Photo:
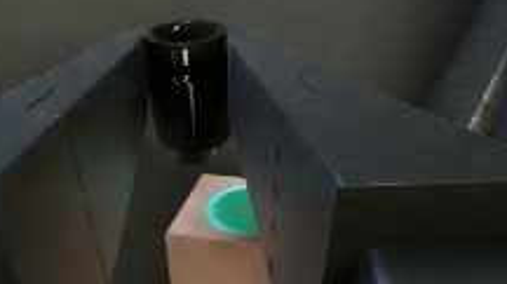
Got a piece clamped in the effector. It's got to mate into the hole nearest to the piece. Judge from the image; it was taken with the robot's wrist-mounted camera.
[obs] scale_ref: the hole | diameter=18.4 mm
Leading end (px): [195, 155]
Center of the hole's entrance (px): [250, 208]
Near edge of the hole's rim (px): [253, 230]
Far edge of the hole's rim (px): [248, 188]
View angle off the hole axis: 57°
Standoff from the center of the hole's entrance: 17 mm
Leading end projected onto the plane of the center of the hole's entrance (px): [200, 217]

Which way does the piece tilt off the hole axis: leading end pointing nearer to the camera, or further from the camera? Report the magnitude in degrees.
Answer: Further, 1°

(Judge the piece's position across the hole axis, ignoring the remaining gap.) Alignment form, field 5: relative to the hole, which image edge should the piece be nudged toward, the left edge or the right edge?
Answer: Right edge

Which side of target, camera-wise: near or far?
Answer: Near.

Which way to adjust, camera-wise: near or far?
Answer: Far.
